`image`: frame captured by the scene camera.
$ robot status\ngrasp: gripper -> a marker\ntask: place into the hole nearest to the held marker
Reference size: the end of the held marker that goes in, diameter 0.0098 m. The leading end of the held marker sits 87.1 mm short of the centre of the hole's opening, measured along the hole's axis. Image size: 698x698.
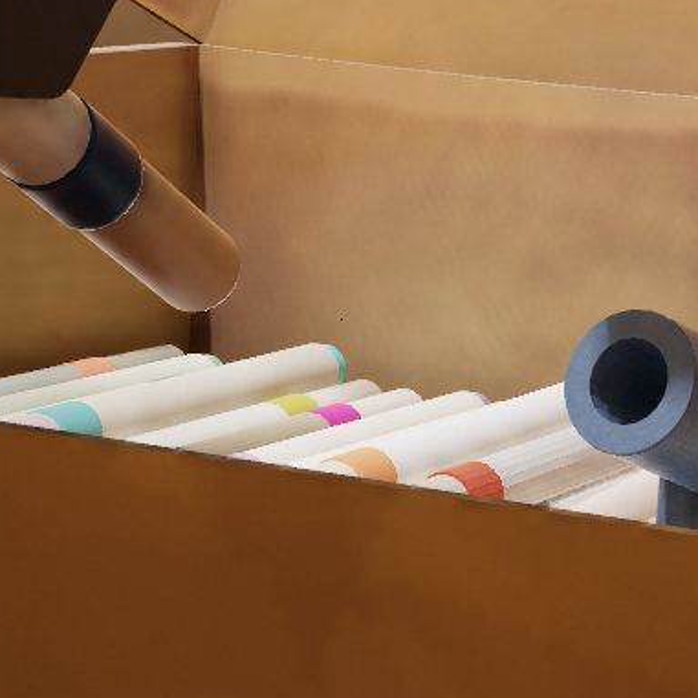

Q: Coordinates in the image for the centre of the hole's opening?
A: x=628, y=381
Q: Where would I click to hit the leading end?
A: x=203, y=273
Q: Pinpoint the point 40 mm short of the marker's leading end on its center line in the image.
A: x=34, y=129
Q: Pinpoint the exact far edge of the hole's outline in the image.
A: x=593, y=365
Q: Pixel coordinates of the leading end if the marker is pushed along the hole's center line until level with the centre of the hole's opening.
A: x=587, y=439
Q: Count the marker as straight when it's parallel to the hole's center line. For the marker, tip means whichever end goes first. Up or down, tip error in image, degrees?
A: Down 9°
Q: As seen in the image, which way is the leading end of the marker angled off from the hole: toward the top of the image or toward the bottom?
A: bottom
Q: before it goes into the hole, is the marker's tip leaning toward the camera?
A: no
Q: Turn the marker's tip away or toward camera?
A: toward
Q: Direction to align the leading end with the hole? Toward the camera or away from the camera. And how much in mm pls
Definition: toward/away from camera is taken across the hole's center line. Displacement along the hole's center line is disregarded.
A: Toward, 2.1 mm
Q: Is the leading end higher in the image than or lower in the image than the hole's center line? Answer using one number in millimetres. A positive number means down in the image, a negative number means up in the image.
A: 8.9
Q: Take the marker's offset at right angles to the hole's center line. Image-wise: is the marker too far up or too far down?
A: Too far down
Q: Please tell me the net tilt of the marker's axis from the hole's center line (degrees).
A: 11°
